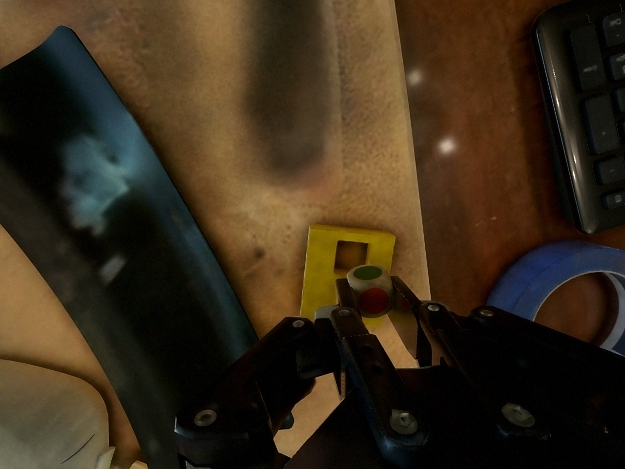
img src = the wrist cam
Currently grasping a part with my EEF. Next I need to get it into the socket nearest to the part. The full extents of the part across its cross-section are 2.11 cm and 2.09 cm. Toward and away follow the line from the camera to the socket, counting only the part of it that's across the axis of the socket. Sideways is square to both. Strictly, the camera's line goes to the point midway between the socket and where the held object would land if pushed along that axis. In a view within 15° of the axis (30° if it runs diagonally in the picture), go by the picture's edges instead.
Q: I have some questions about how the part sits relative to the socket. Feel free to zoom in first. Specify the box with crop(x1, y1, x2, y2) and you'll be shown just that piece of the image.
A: crop(310, 220, 410, 320)
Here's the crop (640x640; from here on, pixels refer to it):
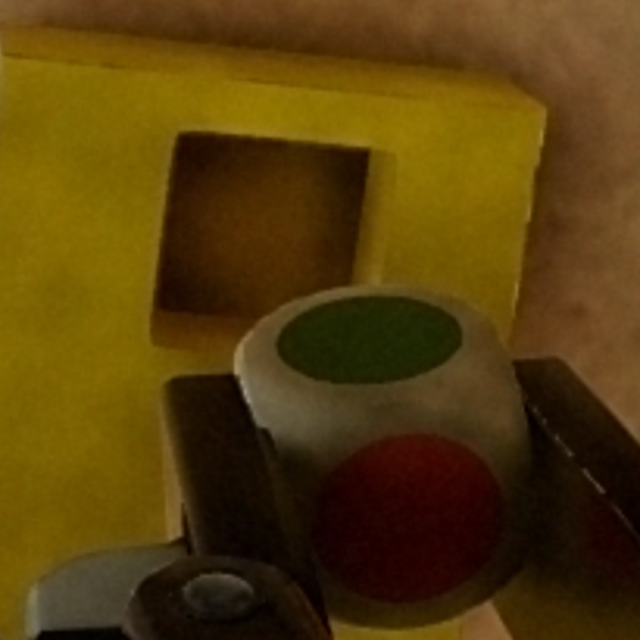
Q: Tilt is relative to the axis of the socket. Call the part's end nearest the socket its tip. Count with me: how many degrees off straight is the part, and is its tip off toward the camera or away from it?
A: 7 degrees, toward the camera.
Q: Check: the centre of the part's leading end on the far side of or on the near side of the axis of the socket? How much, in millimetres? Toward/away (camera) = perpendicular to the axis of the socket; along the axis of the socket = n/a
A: far side, 7.5 mm
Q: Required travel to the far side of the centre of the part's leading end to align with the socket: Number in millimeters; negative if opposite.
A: -7.5
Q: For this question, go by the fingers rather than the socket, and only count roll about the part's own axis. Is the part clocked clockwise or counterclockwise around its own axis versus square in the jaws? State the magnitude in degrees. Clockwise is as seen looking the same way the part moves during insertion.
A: counterclockwise, 6°
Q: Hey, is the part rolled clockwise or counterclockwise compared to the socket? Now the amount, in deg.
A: counterclockwise, 15°
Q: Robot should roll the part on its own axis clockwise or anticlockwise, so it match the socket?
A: clockwise
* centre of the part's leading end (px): (353, 390)
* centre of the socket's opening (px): (272, 249)
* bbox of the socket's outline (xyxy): [146, 127, 400, 368]
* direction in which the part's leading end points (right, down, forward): [-0.03, -0.33, 0.94]
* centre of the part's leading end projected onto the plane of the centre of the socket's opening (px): (310, 312)
